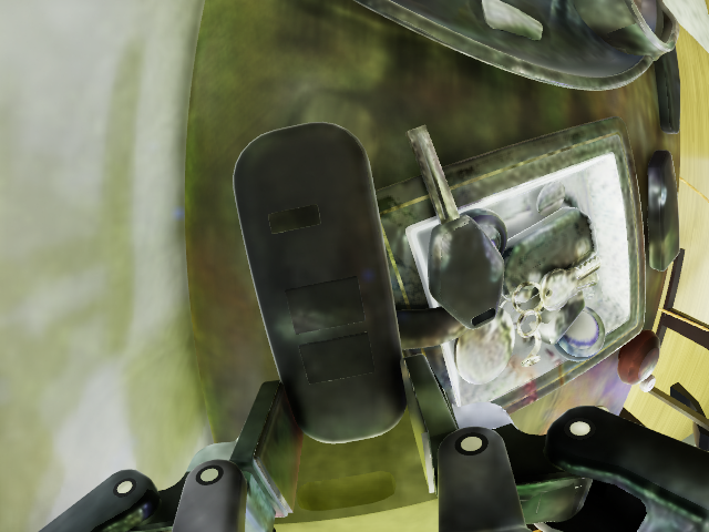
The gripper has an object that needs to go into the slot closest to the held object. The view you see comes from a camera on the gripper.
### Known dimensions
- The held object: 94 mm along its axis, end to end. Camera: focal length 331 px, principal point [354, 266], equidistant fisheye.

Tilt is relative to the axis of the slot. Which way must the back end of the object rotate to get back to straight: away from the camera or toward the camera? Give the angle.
Toward the camera, 4°
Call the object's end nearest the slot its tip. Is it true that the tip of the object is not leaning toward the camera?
No
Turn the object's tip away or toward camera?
away
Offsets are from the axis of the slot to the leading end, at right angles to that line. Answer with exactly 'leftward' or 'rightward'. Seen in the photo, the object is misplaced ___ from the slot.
rightward
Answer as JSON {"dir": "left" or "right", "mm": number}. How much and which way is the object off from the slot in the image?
{"dir": "right", "mm": 10}
